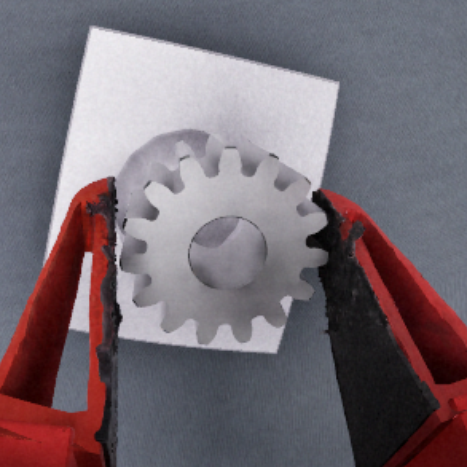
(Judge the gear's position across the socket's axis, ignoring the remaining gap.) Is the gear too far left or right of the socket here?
right
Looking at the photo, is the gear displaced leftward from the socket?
No
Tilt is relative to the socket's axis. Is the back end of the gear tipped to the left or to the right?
left
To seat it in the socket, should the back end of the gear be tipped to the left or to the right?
right
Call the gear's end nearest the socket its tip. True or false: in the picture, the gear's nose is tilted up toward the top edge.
True
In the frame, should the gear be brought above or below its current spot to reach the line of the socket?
Below
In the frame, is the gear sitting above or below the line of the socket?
Above
